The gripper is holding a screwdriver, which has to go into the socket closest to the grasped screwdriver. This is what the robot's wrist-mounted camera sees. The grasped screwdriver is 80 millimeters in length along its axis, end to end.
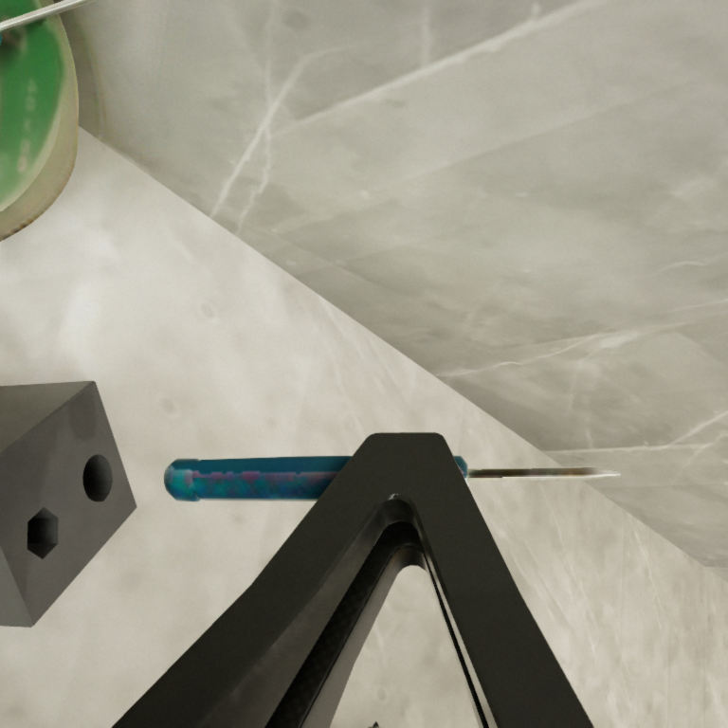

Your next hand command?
Swing the screwdriver's tail end 5 deg closer to the camera, pivoting on its leading end. Then slide it straight in.
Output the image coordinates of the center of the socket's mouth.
[98, 478]
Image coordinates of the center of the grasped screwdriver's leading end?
[168, 479]
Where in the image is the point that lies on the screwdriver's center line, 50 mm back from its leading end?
[437, 476]
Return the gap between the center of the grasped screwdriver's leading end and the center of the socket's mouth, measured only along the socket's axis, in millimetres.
15 mm
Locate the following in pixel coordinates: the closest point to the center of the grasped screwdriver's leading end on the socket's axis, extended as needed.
[168, 477]
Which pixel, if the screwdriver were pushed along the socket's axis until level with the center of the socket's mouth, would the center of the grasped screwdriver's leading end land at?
[97, 480]
